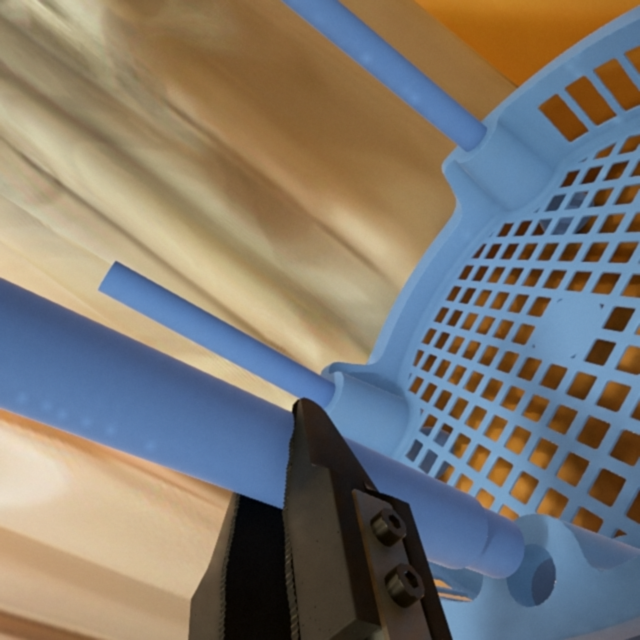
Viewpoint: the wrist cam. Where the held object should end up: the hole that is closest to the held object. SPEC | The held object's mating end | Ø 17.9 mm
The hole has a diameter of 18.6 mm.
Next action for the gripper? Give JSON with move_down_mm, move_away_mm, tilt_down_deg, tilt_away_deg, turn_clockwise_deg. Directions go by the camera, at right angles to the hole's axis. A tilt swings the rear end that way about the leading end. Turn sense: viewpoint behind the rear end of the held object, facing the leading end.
{"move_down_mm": 3.4, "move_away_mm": 1.4, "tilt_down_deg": -3, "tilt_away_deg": 8, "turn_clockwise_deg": 0}
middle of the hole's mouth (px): (530, 574)
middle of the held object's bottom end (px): (500, 547)
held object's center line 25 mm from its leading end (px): (446, 525)
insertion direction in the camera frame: [0.81, 0.49, 0.32]
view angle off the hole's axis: 42°
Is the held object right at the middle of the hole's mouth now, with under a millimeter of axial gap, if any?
no
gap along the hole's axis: 16.4 mm
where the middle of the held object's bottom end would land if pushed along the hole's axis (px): (537, 565)
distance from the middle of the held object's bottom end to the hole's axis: 3.7 mm
